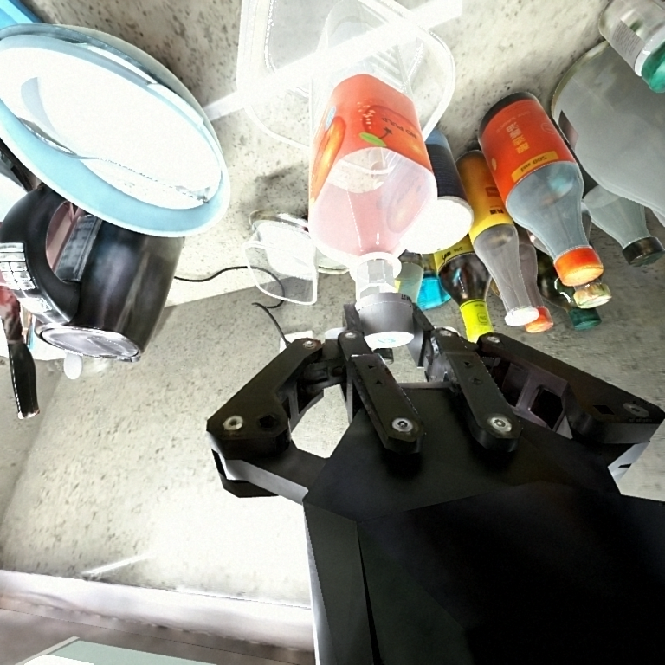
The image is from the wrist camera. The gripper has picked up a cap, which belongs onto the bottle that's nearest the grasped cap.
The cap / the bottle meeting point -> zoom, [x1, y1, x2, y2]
[290, 230, 460, 400]
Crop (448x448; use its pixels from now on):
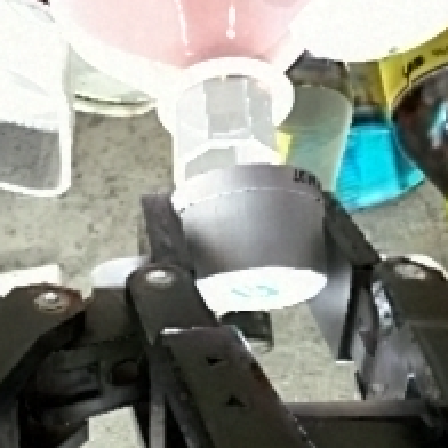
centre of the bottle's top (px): [226, 170]
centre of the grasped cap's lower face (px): [245, 193]
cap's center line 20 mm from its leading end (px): [254, 282]
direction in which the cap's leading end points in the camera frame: [-0.04, -0.96, 0.29]
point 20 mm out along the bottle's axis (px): [234, 244]
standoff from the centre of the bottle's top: 15 mm
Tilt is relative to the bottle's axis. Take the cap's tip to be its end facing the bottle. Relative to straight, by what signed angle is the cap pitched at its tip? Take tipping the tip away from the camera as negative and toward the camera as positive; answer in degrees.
+8°
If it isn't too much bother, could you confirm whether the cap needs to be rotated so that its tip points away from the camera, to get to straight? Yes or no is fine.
Yes
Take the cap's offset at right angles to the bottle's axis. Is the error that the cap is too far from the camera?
No
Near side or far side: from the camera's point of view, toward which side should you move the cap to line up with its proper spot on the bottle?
Far side
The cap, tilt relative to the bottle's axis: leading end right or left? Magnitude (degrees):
right, 1°
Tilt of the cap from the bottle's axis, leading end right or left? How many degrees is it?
right, 1°
